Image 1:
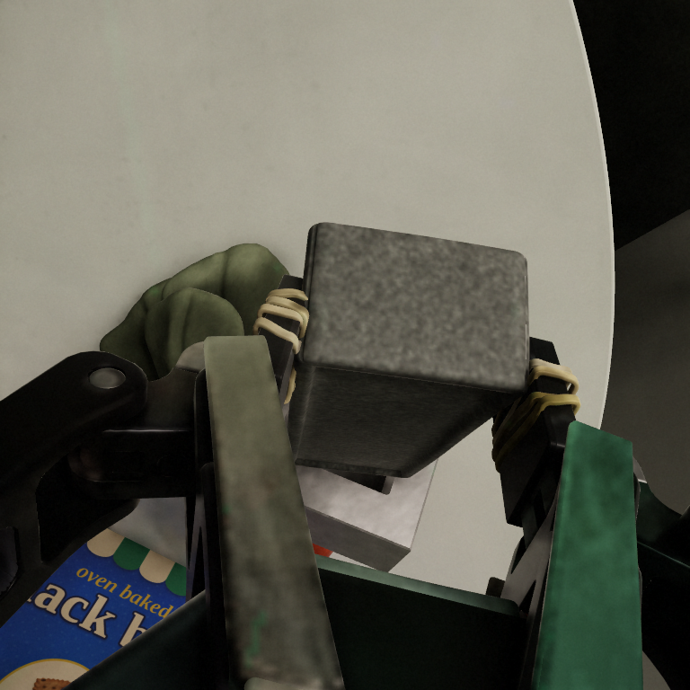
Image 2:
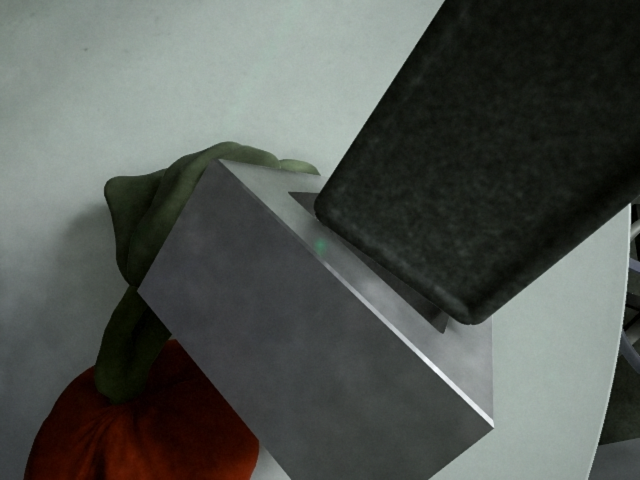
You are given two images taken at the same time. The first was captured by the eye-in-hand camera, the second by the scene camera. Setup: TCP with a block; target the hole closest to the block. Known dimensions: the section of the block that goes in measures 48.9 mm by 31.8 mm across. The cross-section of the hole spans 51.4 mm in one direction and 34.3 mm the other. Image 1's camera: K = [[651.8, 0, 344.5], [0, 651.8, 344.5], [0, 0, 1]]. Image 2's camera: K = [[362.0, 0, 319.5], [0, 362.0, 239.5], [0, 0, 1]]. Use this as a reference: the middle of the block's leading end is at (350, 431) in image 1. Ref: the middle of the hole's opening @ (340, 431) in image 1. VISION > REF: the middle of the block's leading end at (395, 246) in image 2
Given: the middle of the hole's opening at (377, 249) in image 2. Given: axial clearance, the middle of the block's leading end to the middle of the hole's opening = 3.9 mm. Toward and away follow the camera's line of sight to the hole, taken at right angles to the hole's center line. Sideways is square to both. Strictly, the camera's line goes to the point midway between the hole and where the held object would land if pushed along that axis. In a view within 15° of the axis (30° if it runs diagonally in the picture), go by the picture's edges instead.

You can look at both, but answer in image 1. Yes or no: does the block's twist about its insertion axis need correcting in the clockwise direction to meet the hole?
Yes

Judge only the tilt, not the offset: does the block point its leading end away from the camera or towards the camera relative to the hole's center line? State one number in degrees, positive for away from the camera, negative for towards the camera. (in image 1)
10

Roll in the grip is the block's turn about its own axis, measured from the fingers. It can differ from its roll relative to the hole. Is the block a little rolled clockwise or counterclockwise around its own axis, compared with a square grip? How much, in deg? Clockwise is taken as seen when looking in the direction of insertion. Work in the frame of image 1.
Counterclockwise, 7°

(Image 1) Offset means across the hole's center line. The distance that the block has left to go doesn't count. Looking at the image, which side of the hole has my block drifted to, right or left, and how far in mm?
Right, 3.3 mm

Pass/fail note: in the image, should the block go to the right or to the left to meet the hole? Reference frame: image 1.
To the left
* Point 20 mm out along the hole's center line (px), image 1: (348, 410)
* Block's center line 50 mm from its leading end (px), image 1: (368, 397)
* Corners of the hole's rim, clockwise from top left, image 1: (296, 371), (414, 418), (388, 495), (262, 445)
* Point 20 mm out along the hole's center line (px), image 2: (425, 192)
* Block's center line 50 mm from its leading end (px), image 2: (542, 76)
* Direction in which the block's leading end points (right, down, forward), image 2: [-0.50, 0.71, 0.50]
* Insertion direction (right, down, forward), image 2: [-0.57, 0.75, 0.34]
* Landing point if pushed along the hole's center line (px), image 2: (386, 257)
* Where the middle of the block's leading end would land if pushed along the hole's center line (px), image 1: (348, 435)
